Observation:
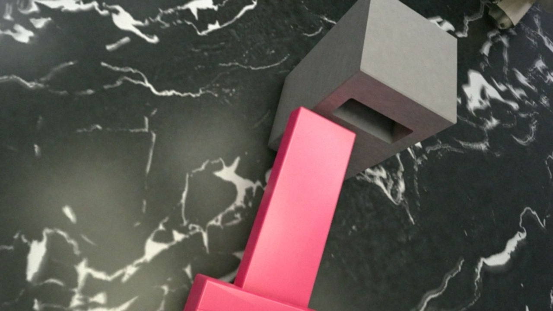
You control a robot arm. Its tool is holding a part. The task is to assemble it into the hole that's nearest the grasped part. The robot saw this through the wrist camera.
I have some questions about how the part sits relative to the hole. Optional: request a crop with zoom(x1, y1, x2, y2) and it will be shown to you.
zoom(160, 11, 460, 311)
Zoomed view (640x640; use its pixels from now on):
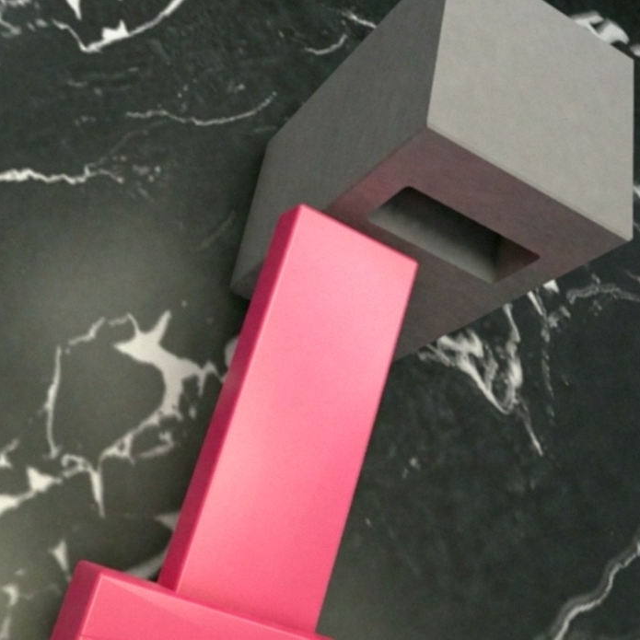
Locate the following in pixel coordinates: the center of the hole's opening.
(452, 237)
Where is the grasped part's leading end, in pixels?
(350, 237)
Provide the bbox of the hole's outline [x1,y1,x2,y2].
[363, 184, 542, 284]
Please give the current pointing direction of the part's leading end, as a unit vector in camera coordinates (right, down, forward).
[0.31, -0.91, 0.27]
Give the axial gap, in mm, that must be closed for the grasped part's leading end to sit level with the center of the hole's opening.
5 mm
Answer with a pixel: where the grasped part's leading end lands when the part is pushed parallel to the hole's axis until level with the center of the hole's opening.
(354, 215)
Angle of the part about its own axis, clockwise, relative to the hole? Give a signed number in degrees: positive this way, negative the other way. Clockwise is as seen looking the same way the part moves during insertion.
+1
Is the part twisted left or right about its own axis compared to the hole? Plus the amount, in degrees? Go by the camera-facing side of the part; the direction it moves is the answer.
right, 1 degree
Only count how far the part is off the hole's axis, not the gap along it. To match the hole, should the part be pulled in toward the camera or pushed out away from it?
Pushed out
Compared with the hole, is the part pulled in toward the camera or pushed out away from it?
Pulled in
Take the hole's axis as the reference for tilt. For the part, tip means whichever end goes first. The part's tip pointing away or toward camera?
toward
